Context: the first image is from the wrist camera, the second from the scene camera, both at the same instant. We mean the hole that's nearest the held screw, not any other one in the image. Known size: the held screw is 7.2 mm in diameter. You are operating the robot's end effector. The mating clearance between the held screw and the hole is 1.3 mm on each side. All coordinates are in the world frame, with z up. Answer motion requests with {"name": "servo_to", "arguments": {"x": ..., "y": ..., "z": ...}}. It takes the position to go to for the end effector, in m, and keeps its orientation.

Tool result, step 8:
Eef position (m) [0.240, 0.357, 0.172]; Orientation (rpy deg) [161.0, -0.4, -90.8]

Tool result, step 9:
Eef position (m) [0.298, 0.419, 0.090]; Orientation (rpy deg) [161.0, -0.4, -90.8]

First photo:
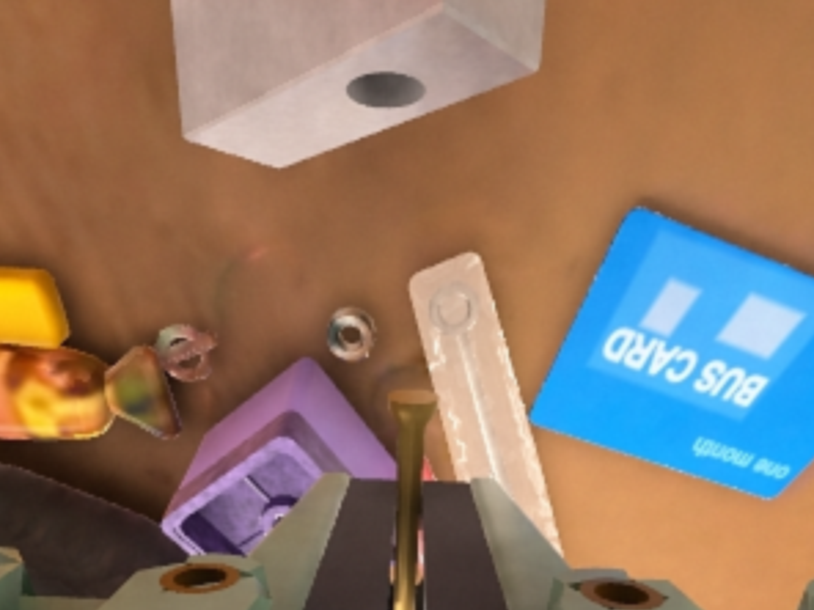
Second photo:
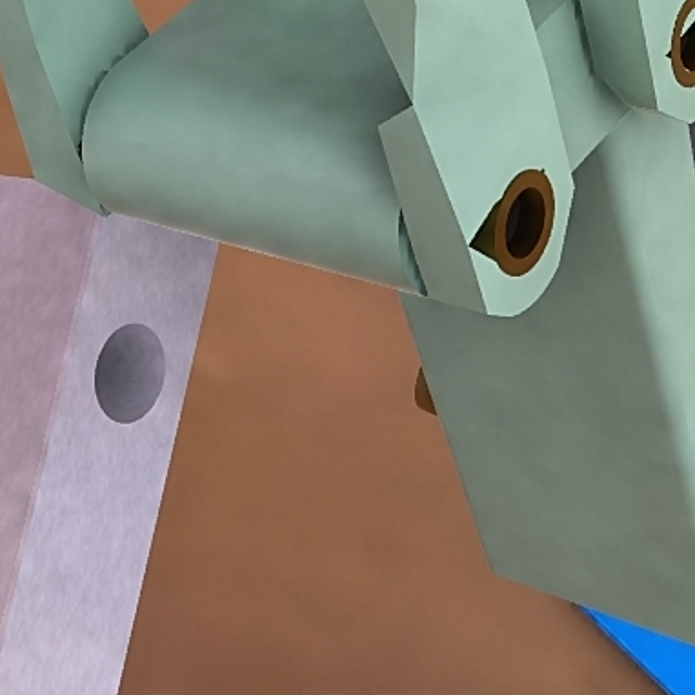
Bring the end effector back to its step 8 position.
{"name": "servo_to", "arguments": {"x": 0.240, "y": 0.357, "z": 0.172}}
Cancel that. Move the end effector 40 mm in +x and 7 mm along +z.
{"name": "servo_to", "arguments": {"x": 0.338, "y": 0.419, "z": 0.097}}
